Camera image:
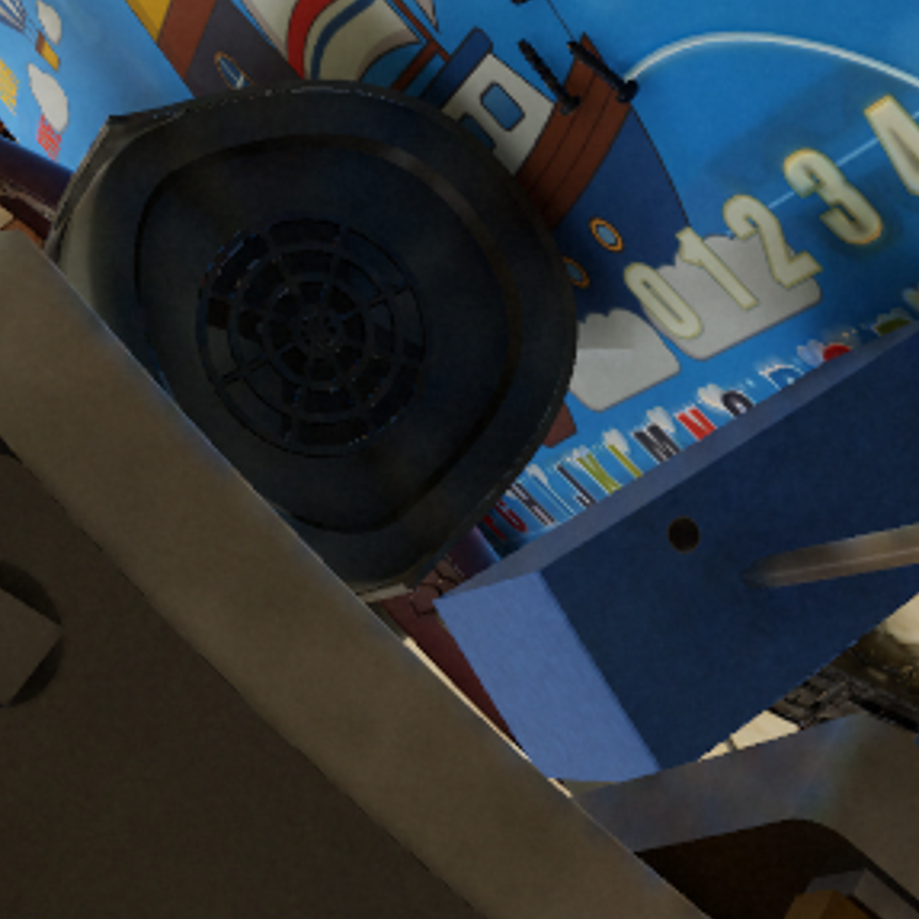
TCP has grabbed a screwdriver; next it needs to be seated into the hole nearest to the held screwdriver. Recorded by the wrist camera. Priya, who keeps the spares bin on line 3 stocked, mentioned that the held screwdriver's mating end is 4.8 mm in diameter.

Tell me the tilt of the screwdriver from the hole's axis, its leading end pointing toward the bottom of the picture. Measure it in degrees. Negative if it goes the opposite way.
-1
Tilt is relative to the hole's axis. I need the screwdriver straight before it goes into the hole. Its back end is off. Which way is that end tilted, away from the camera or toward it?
Toward the camera.
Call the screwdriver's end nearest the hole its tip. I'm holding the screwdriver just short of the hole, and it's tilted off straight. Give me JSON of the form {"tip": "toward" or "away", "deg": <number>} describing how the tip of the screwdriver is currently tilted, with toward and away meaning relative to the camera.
{"tip": "away", "deg": 2}
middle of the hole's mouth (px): [683, 534]
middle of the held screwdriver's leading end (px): [742, 576]
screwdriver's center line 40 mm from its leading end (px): [875, 552]
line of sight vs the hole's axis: 26 degrees
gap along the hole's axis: 16.3 mm
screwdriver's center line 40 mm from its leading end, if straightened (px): [884, 542]
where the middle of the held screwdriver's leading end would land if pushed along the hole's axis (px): [695, 587]
